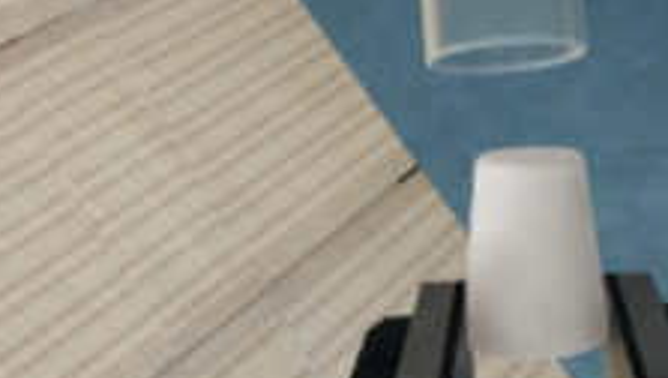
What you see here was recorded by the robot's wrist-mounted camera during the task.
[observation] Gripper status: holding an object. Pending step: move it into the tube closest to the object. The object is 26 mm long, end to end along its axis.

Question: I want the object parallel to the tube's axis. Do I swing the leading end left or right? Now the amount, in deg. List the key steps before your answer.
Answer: Leading end at [529, 154]
20 mm back along its center line: [534, 294]
If it were straight, that would be at [542, 299]
The difference has a component of 7.4 px left
At about 7.19 px/mm, that's 7.4 / 7.19 = 1.0 mm
Its rear end leans asin(1.0 / 20) = 3° that way, so its leading end points right
=> left, 3°
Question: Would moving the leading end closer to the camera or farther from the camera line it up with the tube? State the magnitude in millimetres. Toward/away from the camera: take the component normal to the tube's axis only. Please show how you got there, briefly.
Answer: Leading end at [529, 154], tube at [507, 59]
Gap along the axis ≈ 11.4 mm
Pushed straight in, it lands at [522, 73]
Its miss has a component of 15.3 px farther from the camera
Scale that way ≈ 1.24 px/mm
Offset = 15.3 / 1.24 = 12.3 mm
=> closer, 12.3 mm
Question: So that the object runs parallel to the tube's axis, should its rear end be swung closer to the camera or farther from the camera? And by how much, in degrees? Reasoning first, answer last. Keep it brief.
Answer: If it were straight, the object would be seen about 85° from end-on
It's seen about 98° from end-on
Its rear end leans 98 - 85 = 13° farther from the camera, so its leading end points closer to the camera
=> closer, 13°
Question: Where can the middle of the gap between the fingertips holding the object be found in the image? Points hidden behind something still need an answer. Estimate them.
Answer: [539, 359]
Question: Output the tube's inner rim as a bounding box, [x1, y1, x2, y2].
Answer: [435, 45, 579, 73]
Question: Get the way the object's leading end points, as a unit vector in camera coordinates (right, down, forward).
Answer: [-0.03, -1.00, -0.08]
